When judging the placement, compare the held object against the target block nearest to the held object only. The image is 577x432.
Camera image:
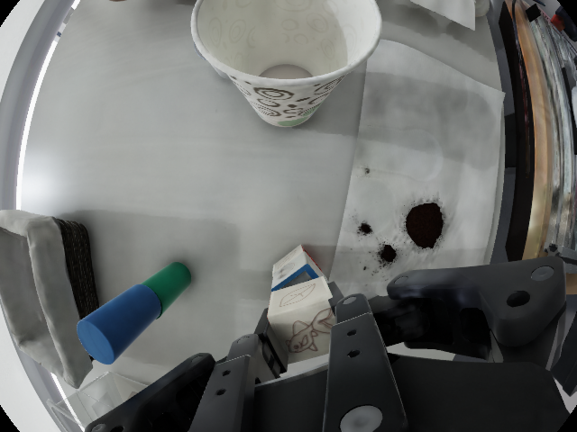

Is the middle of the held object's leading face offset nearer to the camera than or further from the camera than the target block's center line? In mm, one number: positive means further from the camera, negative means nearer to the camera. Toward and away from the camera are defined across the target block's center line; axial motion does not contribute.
0.2
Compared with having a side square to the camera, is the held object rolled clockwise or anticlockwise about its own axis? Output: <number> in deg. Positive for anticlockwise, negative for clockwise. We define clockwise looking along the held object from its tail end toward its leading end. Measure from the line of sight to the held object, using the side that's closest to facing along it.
10
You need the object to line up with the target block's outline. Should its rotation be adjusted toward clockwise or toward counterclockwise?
It should be adjusted toward counterclockwise.
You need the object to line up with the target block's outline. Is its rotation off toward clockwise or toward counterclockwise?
It's off toward clockwise.
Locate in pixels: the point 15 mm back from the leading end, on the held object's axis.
(306, 319)
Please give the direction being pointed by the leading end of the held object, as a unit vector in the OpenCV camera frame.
[0.00, -0.08, 1.00]
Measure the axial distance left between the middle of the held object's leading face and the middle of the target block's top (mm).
17.9
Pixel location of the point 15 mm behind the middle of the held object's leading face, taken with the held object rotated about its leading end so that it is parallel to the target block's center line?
(307, 319)
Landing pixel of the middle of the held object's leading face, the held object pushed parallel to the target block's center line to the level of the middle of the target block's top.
(302, 293)
